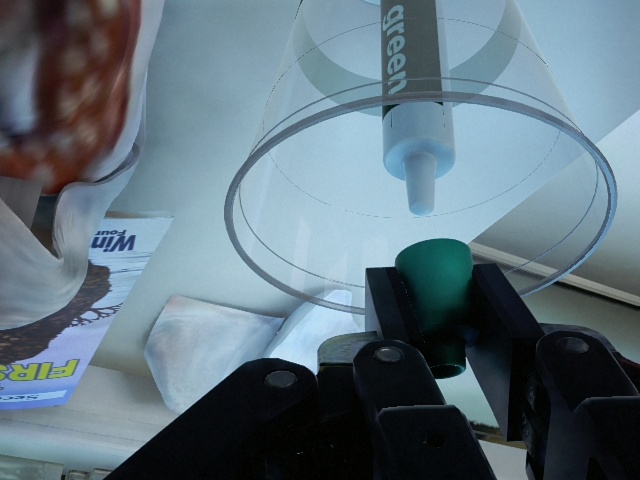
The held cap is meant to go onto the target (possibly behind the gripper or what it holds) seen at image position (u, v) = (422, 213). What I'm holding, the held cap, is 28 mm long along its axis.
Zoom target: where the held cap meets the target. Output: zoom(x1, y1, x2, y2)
zoom(260, 180, 510, 430)
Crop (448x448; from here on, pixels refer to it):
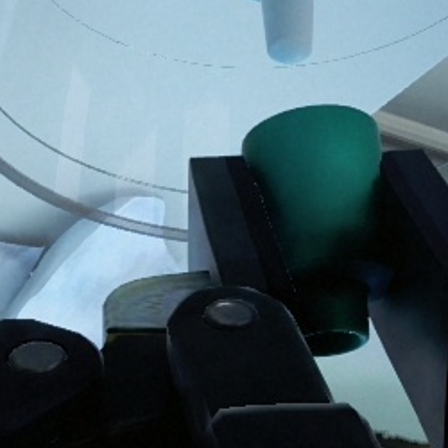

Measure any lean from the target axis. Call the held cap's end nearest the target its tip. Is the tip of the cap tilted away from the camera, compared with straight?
No

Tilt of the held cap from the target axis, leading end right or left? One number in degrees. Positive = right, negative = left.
-1

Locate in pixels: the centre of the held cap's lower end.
(308, 134)

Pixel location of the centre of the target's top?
(290, 59)

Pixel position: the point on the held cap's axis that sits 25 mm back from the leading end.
(324, 323)

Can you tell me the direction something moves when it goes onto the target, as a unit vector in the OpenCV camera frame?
[0.02, -0.84, 0.54]

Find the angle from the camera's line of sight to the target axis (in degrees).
55°

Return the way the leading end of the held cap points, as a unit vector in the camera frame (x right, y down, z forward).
[-0.01, -0.88, 0.48]

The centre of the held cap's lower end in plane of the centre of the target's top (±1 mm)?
No

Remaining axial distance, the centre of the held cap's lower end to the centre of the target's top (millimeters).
11.7 mm

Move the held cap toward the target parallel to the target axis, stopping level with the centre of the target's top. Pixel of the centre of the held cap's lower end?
(303, 58)
